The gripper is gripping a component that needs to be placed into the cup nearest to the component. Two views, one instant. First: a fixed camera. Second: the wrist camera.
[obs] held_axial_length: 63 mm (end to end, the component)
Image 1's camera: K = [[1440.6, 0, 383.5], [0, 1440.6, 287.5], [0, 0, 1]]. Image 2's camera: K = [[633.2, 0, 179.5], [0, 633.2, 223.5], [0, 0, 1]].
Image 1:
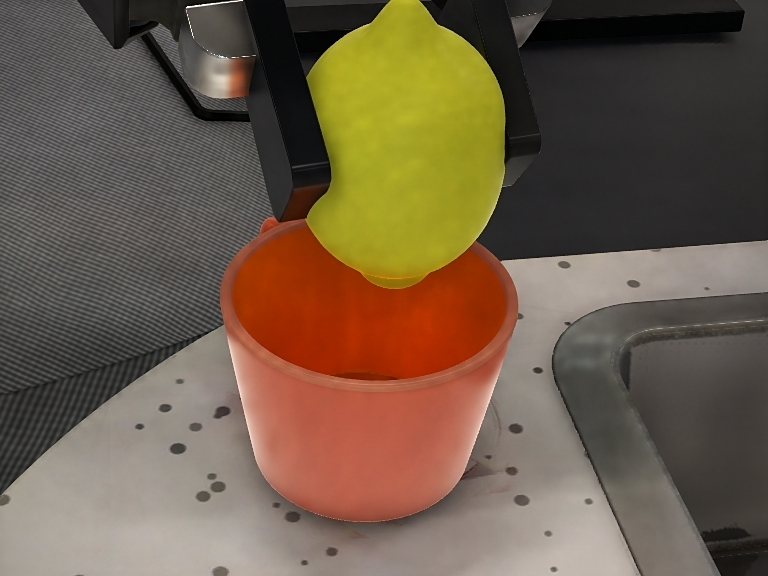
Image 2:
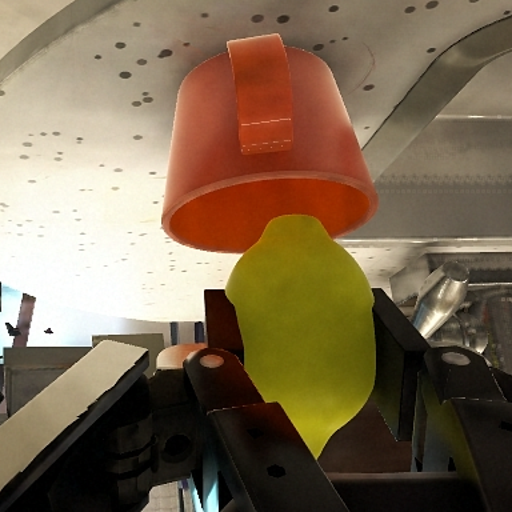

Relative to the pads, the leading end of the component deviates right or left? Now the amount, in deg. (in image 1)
Right, 1 deg

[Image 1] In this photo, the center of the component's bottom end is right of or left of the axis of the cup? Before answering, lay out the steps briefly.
Leading end at (394, 273), cup at (369, 290)
Gap along the axis ≈ 0.4 mm
Pushed straight in, it lands at (394, 274)
Its miss has a component of 23.2 px right
Scale that way ≈ 5.1 px/mm
Offset = 23.2 / 5.1 = 4.5 mm
Final answer: Right

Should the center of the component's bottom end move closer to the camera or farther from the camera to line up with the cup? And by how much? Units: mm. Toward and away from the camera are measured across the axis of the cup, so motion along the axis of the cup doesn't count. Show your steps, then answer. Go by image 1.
Image 1: leading end at (394, 273), cup at (369, 290)
Image 2: leading end at (293, 216), cup at (268, 221)
Let g be the gap along the axis, d the offset away from image 1's camera, and s the offset to the right in image 1
s ≈ 4.5 mm
In image 1 it looks 3.6 mm out along the axis: 0.81 g + 0.59 d - 0.01 s = 3.6
In image 2 it looks -0.6 mm out along the axis: 0.94 g - 0.31 d + 0.17 s = -0.6
Solving: g = 0.4 mm, d = 5.6 mm
Final answer: Closer, 5.6 mm

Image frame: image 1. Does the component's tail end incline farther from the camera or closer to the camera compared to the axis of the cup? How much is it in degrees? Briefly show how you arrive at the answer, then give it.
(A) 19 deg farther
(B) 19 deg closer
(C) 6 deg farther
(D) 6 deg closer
If it were straight, the component would be seen about 54° from end-on
It's seen about 48° from end-on
Its tail end leans 54 - 48 = 6° closer to the camera, so its leading end points farther from the camera
Final answer: D
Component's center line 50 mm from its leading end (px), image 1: (404, 60)
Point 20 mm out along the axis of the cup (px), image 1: (374, 204)
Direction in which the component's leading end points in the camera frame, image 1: [-0.03, 0.73, 0.68]
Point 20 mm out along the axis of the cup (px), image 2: (276, 292)
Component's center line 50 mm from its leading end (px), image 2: (301, 412)
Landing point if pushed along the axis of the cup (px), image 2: (293, 214)

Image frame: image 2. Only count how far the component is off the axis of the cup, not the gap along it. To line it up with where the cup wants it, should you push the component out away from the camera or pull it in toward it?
Push out
